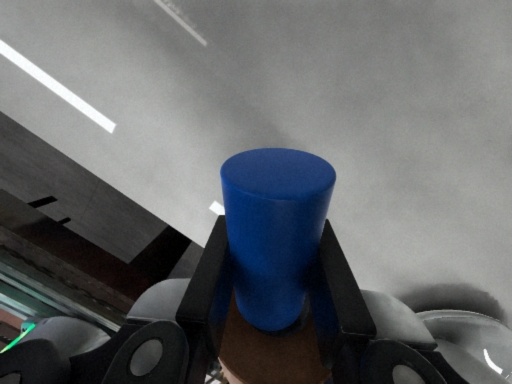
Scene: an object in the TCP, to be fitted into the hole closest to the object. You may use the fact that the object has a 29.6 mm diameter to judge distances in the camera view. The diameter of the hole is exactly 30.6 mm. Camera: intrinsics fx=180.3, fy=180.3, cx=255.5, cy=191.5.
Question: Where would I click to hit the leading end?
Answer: (269, 291)
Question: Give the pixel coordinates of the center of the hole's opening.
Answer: (275, 292)
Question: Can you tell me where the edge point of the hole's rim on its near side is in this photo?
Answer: (271, 332)
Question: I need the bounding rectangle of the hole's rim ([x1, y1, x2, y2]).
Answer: [242, 262, 309, 333]
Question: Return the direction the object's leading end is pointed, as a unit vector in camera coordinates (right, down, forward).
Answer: [0.01, 0.84, 0.53]
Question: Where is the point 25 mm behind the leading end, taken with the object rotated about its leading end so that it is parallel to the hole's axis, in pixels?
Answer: (272, 258)
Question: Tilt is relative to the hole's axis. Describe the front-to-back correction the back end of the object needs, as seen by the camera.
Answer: Leaning toward the camera
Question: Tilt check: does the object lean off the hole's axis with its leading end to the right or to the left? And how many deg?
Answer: 1° right
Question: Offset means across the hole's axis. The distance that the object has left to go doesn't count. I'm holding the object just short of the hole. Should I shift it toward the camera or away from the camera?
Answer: I should shift it away from the camera.
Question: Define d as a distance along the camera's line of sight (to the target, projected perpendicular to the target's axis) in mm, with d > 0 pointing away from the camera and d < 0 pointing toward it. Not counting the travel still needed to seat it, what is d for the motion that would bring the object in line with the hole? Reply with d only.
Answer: 1.8
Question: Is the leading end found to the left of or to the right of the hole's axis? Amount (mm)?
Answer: 2.9 mm left
